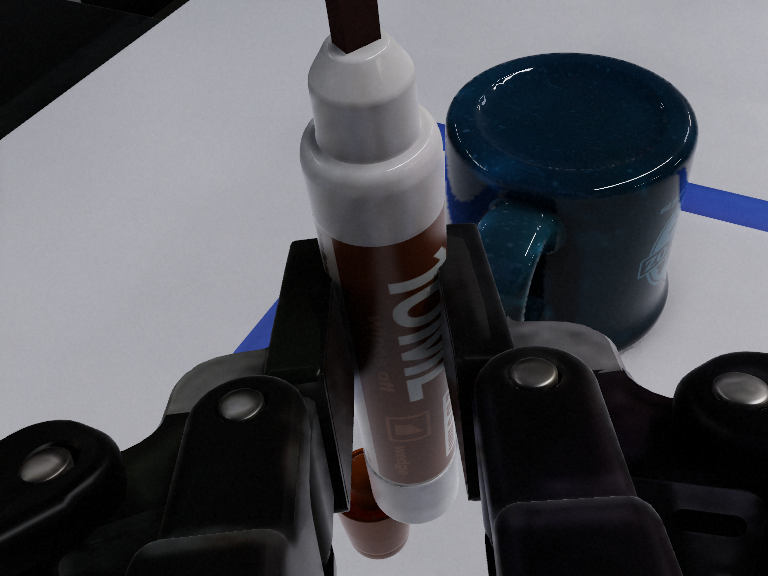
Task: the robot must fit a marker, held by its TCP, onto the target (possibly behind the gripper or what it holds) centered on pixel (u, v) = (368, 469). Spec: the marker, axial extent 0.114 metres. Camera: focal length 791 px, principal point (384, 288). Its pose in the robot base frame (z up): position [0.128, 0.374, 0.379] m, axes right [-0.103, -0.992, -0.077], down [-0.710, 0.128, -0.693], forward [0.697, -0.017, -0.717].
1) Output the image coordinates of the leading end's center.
(415, 483)
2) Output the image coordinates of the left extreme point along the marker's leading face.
(372, 489)
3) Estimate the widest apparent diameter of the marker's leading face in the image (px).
87
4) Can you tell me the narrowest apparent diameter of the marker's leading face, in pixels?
80
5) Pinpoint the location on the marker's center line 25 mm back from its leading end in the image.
(407, 421)
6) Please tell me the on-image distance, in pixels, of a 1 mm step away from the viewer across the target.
4.0
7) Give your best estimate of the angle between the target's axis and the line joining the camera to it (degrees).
32
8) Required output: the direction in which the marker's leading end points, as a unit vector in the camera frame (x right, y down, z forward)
[0.09, 0.64, 0.76]
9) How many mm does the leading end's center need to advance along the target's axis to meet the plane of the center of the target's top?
3.8 mm
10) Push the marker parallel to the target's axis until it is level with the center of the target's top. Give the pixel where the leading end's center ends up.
(416, 492)
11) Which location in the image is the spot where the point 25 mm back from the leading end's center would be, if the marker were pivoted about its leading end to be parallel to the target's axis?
(408, 413)
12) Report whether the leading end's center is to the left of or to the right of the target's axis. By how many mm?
9.3 mm right
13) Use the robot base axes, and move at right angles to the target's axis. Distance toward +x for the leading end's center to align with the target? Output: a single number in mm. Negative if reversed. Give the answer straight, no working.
+7.0
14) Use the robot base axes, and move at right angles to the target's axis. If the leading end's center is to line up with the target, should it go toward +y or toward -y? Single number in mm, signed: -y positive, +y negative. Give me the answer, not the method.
-9.4
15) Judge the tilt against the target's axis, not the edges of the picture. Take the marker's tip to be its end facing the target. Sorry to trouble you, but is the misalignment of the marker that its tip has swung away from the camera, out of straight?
Yes
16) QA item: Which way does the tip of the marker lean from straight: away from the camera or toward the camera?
The tip leans 4° away from the camera.
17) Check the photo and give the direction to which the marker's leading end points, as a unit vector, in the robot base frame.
[0.06, -0.02, -1.00]
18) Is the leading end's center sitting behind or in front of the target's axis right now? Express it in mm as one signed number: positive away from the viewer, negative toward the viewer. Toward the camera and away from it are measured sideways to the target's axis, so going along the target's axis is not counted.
-7.1
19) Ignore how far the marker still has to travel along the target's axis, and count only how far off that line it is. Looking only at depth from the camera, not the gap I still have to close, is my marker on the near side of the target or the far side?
It's on the near side.
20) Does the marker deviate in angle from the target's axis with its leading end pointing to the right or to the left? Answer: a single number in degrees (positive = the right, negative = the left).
+1
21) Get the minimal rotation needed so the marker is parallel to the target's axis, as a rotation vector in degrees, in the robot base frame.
[1, 4, 0]
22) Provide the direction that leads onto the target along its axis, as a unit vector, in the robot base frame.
[0.00, 0.00, -1.00]
